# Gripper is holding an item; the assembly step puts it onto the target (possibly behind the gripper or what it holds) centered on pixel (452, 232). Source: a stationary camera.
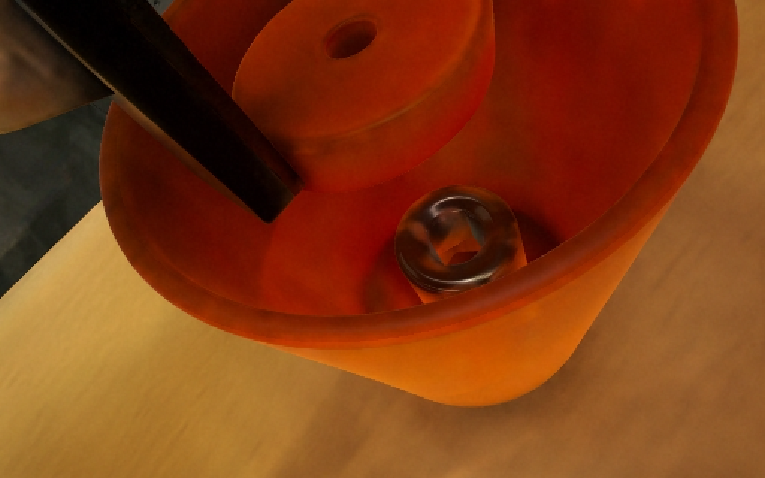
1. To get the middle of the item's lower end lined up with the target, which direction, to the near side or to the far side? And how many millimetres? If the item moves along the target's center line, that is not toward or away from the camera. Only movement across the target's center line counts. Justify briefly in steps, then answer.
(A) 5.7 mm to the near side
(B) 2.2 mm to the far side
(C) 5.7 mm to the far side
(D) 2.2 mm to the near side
Lower end at (369, 91), target at (452, 232)
Gap along the axis ≈ 42.4 mm
Pushed straight on, it lands at (432, 231)
Its miss has a component of 8.8 px to the far side
Scale that way ≈ 3.92 px/mm
Offset = 8.8 / 3.92 = 2.2 mm
Answer: D
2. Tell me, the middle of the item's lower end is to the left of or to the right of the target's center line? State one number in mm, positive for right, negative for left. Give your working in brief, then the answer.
Lower end at (369, 91), target at (452, 232)
Gap along the axis ≈ 42.4 mm
Pushed straight on, it lands at (432, 231)
Its miss has a component of 17.7 px left
Scale that way ≈ 4.65 px/mm
Offset = 17.7 / 4.65 = 3.8 mm
Answer: -3.8
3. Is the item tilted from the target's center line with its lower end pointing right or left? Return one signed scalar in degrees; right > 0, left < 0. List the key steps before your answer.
Lower end at (369, 91)
10 mm back along its center line: (341, 36)
If it were straight, that would be at (344, 36)
The difference has a component of 3.2 px left
At about 7.66 px/mm, that's 3.2 / 7.66 = 0.4 mm
Its top leans asin(0.4 / 10) = 2° that way, so its lower end points right
Answer: 2
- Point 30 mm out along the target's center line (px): (418, 144)
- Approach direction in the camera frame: [0.30, 0.47, 0.83]
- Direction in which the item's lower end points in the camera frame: [0.35, 0.49, 0.80]
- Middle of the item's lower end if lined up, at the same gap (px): (397, 89)
